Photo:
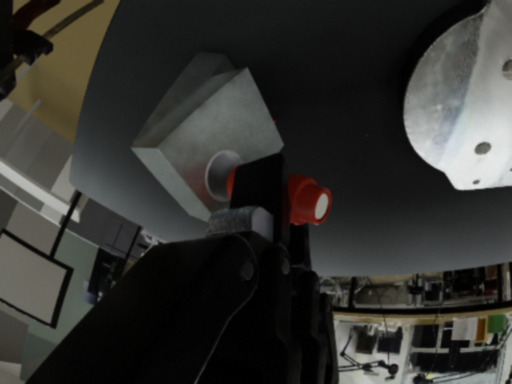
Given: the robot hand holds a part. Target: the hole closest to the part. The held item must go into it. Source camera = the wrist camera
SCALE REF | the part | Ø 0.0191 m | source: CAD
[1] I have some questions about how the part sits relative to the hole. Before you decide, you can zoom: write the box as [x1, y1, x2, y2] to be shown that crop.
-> [180, 90, 360, 270]
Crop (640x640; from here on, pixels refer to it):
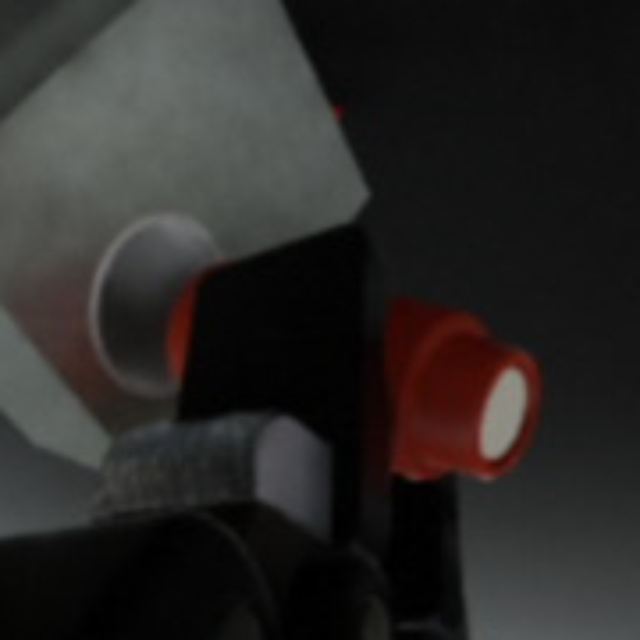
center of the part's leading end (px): [219, 331]
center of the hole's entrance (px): [164, 305]
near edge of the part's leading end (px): [165, 321]
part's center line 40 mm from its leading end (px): [477, 406]
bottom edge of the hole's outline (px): [149, 388]
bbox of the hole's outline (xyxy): [97, 221, 223, 387]
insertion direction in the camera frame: [-0.75, -0.16, 0.64]
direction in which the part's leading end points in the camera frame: [-0.71, -0.22, 0.67]
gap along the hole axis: 9 mm
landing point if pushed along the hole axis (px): [176, 323]
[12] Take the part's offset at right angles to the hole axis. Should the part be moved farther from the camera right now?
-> No
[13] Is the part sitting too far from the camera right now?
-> Yes
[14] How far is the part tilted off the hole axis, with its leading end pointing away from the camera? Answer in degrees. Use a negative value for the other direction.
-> 2
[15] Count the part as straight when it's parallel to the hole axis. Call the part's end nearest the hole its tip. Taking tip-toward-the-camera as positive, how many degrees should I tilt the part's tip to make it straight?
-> 2 degrees
